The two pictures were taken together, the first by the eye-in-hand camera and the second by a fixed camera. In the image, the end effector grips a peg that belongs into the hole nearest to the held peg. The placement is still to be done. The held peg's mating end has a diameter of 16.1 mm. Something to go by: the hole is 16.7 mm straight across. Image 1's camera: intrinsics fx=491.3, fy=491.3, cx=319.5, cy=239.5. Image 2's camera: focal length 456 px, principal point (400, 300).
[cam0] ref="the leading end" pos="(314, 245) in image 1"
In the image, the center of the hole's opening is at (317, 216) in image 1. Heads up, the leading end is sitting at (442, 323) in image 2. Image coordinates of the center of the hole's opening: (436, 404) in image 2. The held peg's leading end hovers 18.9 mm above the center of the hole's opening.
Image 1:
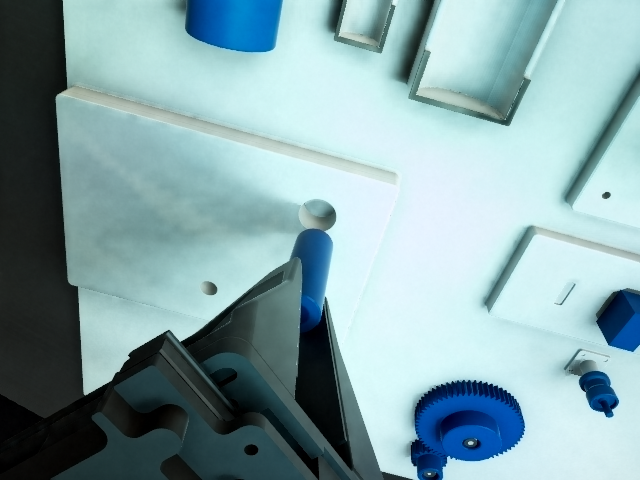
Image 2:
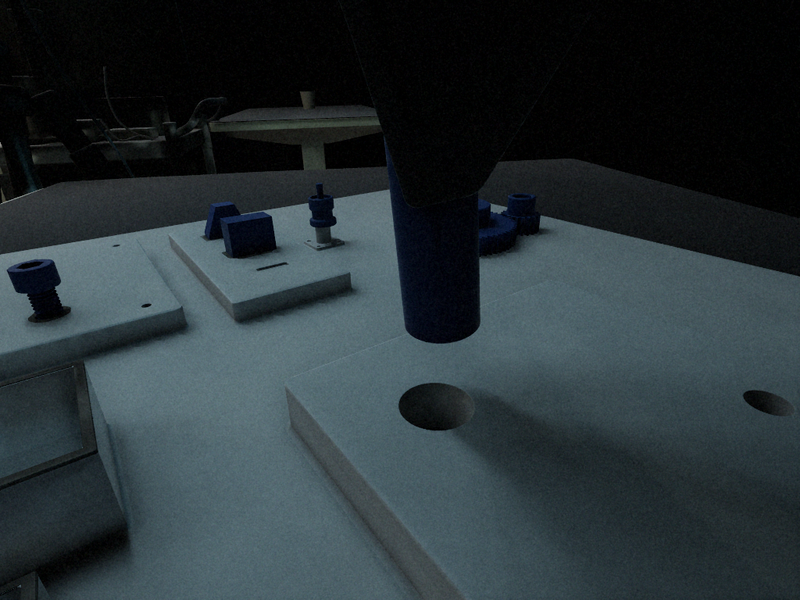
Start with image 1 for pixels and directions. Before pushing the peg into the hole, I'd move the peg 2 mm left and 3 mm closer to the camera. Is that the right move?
No. Tilt the peg's back end 6° farther from the camera, pivoting on its leading end. Then make that move, and guide it straight in.
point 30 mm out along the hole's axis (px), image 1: (307, 253)
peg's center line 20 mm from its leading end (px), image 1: (308, 269)
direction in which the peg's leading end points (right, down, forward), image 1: [0.11, -0.45, 0.89]
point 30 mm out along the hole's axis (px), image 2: (437, 281)
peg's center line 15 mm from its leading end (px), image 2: (438, 259)
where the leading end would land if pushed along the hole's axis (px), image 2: (441, 395)
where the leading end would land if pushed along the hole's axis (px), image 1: (319, 222)
